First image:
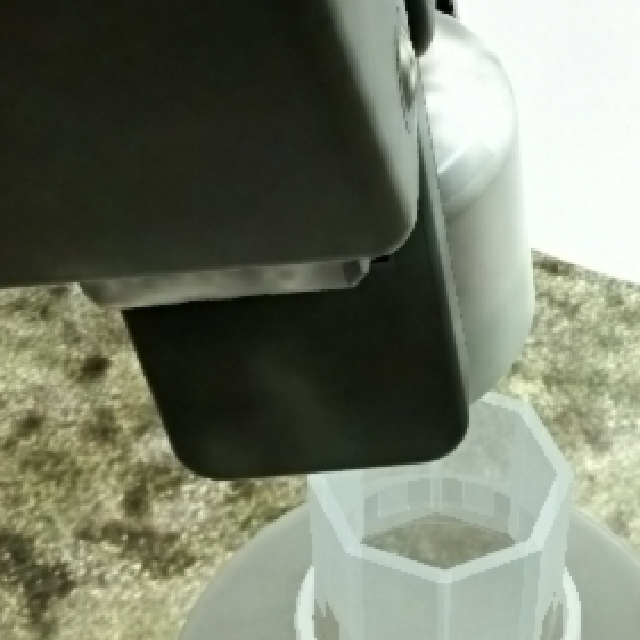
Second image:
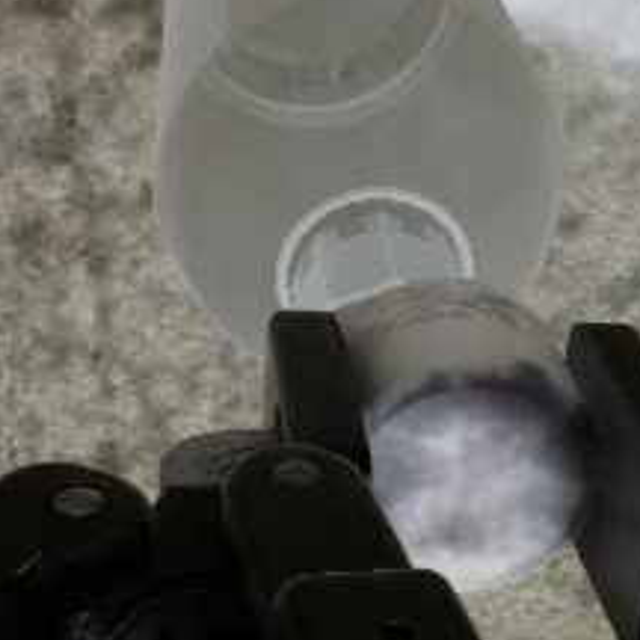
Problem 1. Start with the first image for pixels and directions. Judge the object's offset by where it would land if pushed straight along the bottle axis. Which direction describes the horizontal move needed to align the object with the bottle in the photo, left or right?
Right
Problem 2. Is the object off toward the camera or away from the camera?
away from the camera
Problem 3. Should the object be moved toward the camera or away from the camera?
toward the camera
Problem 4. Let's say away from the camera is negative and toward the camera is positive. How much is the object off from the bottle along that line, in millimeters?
-3.1 mm
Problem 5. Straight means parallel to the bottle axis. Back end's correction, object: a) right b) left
a
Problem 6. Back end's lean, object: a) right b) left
b
